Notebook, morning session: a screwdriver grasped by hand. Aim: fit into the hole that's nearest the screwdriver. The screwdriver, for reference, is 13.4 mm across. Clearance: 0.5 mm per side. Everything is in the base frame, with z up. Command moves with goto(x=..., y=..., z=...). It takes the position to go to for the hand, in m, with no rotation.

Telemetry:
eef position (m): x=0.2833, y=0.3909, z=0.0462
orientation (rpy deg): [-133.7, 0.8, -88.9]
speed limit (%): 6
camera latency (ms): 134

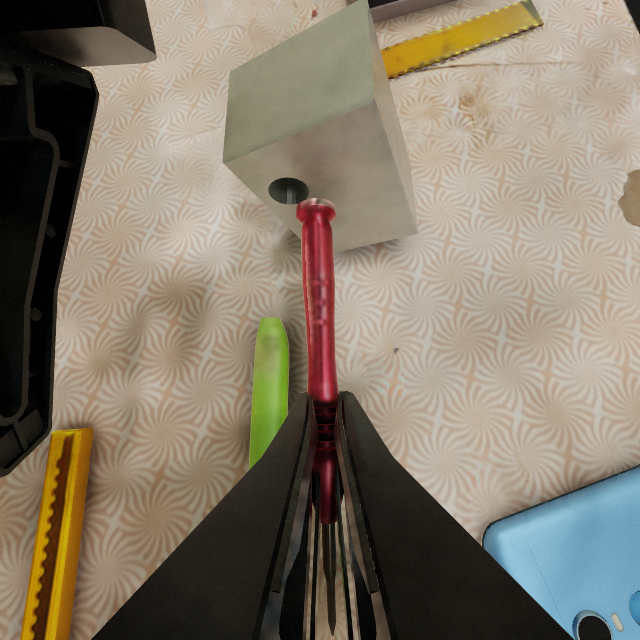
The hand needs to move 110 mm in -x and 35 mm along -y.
goto(x=0.1733, y=0.3559, z=0.0462)
